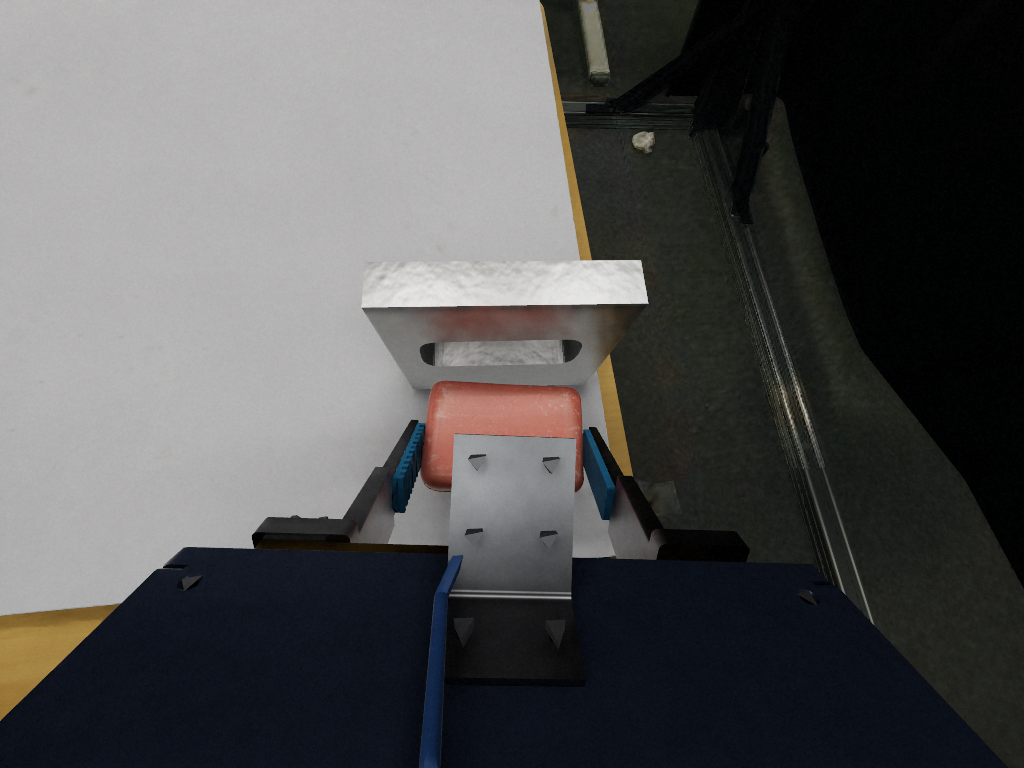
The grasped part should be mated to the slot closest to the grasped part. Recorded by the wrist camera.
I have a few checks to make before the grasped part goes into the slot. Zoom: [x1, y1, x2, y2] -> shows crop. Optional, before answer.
[300, 210, 650, 560]
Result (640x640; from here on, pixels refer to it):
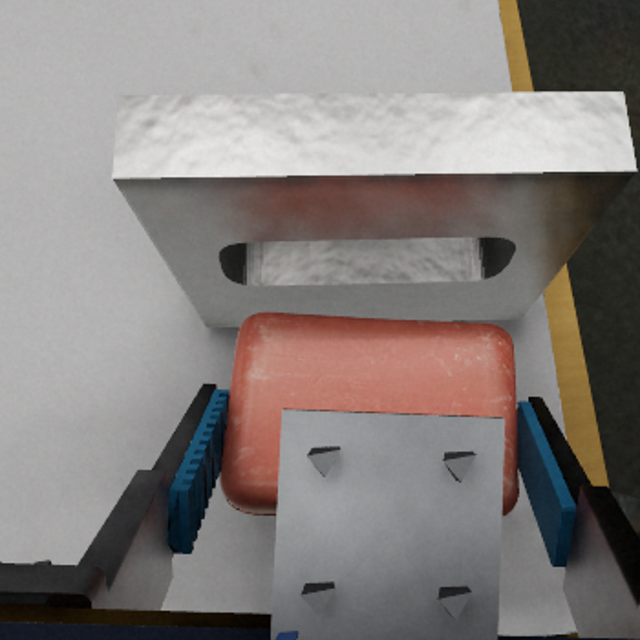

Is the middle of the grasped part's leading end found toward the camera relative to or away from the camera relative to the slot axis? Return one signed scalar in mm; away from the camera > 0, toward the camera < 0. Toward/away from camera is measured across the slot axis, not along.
12.3

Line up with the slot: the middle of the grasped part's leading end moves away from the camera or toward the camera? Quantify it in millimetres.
Toward, 12.3 mm

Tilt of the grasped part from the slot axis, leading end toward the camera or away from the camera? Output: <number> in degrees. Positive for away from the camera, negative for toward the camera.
5

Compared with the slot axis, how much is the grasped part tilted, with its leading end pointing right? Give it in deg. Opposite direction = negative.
5

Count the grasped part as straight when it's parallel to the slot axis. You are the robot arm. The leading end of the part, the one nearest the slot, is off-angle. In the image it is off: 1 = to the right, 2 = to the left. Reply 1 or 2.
1
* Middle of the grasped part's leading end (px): (375, 326)
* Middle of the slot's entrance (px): (367, 263)
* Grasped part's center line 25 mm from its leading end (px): (371, 409)
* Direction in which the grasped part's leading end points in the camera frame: [0.03, -0.92, 0.38]
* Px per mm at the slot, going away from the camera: 1.3
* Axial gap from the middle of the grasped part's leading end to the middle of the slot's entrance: 14.9 mm
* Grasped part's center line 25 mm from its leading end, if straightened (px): (379, 410)
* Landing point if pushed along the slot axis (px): (373, 278)
